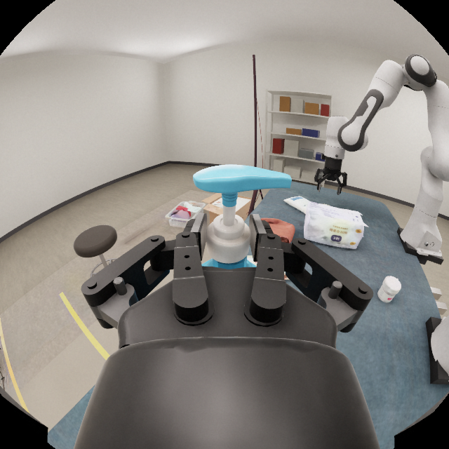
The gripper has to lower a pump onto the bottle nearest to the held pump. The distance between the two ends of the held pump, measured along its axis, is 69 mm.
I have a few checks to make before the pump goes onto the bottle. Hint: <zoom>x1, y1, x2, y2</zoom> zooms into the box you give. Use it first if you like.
<zoom>170, 130, 350, 310</zoom>
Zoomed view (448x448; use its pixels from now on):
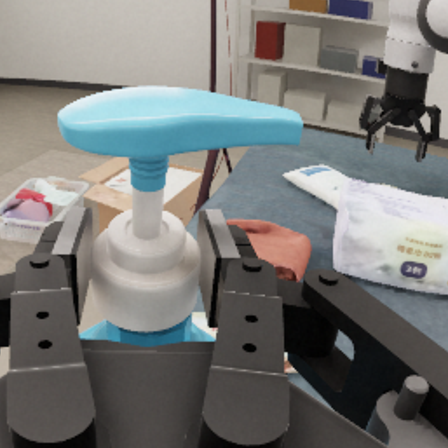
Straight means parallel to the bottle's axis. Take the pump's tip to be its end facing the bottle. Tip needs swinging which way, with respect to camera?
Toward the camera.
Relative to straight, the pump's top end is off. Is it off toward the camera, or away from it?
toward
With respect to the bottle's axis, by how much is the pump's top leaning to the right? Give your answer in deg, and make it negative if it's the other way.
+1
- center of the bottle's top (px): [149, 309]
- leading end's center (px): [144, 292]
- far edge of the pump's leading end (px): [145, 258]
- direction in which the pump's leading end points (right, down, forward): [-0.01, 0.79, 0.61]
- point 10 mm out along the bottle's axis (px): [149, 285]
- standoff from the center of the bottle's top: 6.9 mm
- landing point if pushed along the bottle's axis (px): [144, 308]
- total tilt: 8°
